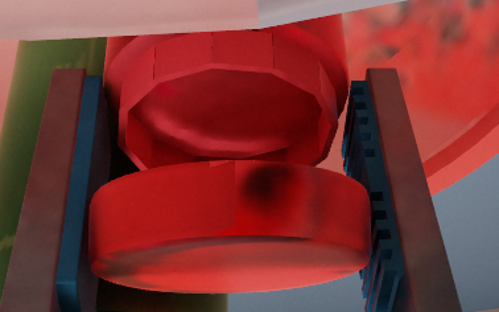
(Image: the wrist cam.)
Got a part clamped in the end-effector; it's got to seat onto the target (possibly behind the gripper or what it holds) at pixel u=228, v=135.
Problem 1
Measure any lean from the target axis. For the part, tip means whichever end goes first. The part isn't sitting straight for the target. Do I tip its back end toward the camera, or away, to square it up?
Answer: Toward
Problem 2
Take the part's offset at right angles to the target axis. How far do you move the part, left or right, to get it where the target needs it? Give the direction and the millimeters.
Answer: 0.6 mm left
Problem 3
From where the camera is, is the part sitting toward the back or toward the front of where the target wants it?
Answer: front
